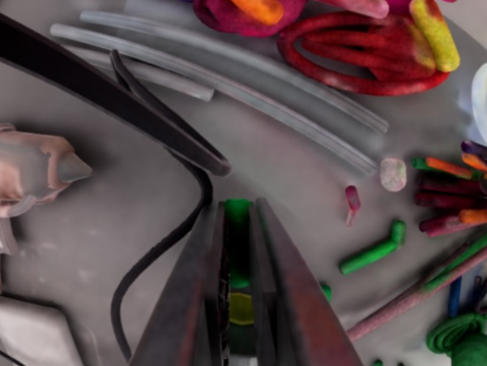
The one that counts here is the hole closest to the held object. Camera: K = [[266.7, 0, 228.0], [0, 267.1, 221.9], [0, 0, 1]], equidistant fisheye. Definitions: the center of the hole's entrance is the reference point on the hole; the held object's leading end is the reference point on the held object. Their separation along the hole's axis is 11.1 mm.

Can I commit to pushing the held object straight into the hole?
No. Tilt the held object's back end 10° to the right and 6° nearer to the camera, pivoting on its leading end. Move the held object 2 mm to the right and 3 mm further from the camera. Then push it straight in.
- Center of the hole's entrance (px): [240, 307]
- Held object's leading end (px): [238, 284]
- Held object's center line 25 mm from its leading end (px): [236, 210]
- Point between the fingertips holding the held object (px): [237, 235]
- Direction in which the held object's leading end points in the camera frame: [0.03, 0.98, 0.17]
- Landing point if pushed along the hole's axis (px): [234, 310]
